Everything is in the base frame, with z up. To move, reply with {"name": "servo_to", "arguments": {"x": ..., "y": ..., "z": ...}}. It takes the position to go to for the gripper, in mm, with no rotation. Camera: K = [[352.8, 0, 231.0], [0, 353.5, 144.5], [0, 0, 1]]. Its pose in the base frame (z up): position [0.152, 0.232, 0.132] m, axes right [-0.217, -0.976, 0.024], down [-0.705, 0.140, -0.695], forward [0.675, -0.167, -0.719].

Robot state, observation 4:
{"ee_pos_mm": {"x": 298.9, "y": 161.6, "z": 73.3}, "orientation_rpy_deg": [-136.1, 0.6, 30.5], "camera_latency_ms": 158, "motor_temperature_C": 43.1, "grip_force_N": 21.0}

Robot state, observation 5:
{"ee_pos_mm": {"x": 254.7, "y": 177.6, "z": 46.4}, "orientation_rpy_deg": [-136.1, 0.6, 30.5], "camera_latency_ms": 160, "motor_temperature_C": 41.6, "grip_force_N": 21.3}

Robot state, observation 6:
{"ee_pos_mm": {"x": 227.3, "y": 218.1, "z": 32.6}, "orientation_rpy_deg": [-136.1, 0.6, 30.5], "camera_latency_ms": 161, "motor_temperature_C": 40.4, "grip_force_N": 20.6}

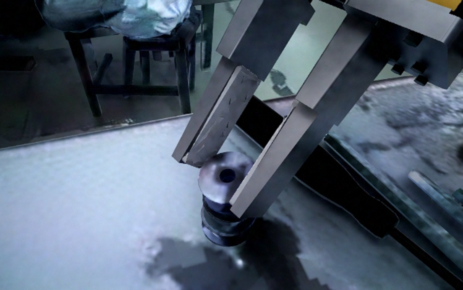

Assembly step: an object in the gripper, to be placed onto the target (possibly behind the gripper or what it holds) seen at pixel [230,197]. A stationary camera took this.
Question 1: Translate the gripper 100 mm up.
{"name": "servo_to", "arguments": {"x": 227.3, "y": 218.1, "z": 132.6}}
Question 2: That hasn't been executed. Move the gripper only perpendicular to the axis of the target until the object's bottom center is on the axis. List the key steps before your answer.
Now at {"x": 227.3, "y": 218.1, "z": 32.6}
Move by {"x": -0.5, "y": 0.0, "z": 0.0}
x: 227.3 - 0.5 = 226.8
y: 218.1 + 0.0 = 218.1
z: 32.6 + 0.0 = 32.6
Final answer: {"name": "servo_to", "arguments": {"x": 226.8, "y": 218.1, "z": 32.6}}
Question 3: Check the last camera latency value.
161 ms
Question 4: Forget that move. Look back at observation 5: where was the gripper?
{"x": 254.7, "y": 177.6, "z": 46.4}
